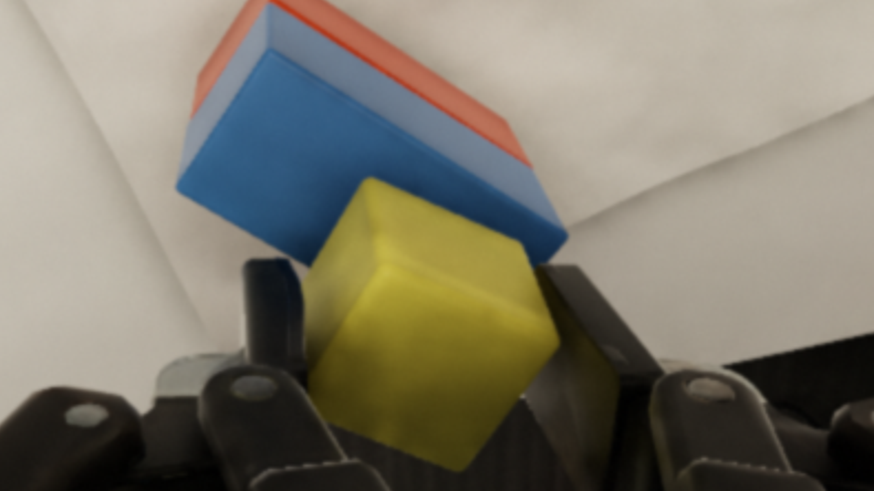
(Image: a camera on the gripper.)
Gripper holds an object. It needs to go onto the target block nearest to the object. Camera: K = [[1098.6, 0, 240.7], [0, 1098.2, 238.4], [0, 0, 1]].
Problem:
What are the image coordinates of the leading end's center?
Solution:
(403, 273)
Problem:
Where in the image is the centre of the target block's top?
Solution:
(373, 214)
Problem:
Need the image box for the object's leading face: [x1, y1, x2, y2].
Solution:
[285, 170, 525, 366]
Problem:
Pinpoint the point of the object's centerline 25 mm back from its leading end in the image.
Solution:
(422, 366)
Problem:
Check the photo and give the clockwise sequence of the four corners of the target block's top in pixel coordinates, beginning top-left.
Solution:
(268, 45), (573, 237), (465, 362), (171, 191)
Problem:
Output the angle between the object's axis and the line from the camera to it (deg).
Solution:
33 deg
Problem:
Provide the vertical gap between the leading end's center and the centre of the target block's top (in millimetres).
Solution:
2.4 mm
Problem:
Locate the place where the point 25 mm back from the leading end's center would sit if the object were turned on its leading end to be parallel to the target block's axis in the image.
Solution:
(422, 356)
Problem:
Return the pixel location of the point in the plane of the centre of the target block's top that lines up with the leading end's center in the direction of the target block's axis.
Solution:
(401, 266)
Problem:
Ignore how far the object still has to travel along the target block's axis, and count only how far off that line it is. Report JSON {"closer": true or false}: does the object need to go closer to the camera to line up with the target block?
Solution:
{"closer": true}
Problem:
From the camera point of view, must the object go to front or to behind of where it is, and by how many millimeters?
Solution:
To front, 10.3 mm
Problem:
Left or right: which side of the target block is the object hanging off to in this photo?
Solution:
right
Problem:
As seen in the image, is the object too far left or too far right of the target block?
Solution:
Too far right
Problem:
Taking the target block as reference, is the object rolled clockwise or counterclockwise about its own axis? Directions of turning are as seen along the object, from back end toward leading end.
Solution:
counterclockwise
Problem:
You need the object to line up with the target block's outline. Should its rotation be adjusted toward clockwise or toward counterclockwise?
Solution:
It should be adjusted toward clockwise.
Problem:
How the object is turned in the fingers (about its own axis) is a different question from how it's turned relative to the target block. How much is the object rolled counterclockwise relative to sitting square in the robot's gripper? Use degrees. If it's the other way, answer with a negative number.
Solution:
-24
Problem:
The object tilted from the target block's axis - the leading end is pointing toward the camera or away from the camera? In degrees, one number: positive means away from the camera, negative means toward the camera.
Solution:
-4
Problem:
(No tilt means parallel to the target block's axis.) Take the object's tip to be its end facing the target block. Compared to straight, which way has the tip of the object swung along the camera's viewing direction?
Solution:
Toward the camera
